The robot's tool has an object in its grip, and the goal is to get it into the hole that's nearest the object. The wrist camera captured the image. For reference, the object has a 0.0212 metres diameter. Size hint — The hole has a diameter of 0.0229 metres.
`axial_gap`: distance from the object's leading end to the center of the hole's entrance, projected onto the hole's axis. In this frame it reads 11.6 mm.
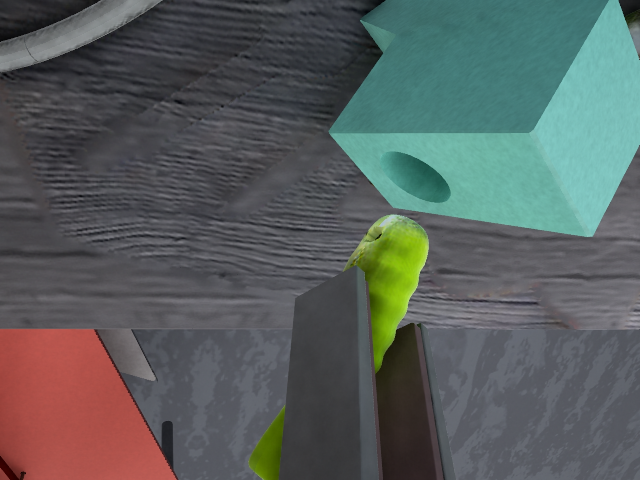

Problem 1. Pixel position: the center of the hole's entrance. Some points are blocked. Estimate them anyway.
[414, 177]
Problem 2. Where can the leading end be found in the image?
[407, 223]
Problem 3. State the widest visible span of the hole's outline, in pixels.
80
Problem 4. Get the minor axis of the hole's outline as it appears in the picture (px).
34
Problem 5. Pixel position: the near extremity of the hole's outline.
[423, 161]
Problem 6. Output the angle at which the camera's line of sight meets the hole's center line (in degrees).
64.9
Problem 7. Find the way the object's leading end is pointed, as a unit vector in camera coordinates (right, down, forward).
[0.46, -0.85, 0.25]
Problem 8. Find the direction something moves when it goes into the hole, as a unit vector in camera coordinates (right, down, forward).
[0.54, -0.81, 0.25]
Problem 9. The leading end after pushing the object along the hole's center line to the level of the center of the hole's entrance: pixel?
[427, 191]
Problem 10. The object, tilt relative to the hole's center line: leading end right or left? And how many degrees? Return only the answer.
4.9° left
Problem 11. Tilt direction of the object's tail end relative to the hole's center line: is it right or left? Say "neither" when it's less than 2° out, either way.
Right
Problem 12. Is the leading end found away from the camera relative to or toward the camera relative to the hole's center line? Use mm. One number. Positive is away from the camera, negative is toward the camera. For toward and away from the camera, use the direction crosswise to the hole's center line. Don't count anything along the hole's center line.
2.9
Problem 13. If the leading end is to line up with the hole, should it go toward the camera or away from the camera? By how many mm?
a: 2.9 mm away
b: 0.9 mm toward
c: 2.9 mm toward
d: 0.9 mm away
c
